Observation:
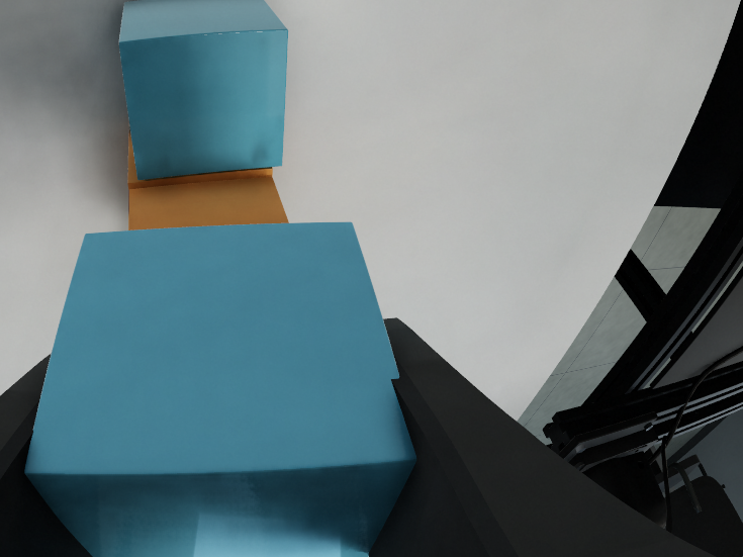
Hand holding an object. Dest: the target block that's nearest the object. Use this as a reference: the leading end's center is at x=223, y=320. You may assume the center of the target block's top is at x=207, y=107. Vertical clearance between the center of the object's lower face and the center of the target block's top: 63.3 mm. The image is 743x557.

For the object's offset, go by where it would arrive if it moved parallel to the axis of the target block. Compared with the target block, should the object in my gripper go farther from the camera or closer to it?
It should go closer to the camera.
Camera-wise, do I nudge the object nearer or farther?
nearer
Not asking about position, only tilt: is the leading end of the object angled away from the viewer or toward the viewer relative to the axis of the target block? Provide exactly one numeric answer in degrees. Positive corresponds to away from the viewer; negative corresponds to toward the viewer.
+3.8
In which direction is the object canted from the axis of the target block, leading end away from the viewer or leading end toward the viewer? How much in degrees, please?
away, 3.8 degrees
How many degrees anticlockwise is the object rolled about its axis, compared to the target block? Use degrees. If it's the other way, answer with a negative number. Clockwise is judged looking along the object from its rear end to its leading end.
+0.6
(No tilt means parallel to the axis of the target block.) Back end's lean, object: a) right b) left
b
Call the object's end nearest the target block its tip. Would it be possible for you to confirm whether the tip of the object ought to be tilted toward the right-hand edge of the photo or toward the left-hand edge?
It ought to be tilted toward the left-hand edge.
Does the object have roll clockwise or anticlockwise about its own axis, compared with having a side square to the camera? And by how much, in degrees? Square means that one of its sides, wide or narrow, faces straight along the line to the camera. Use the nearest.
anticlockwise, 1.9 degrees
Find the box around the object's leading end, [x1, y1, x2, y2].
[84, 220, 352, 393]
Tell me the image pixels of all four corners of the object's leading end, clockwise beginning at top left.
x=84, y=232, x=352, y=220, x=327, y=385, x=129, y=393
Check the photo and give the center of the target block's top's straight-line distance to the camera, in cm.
13.8 cm
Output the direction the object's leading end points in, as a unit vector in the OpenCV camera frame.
[-0.04, -0.73, 0.69]
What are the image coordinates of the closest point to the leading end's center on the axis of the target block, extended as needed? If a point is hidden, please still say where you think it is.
x=249, y=280
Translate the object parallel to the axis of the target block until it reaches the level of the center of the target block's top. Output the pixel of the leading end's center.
x=191, y=138
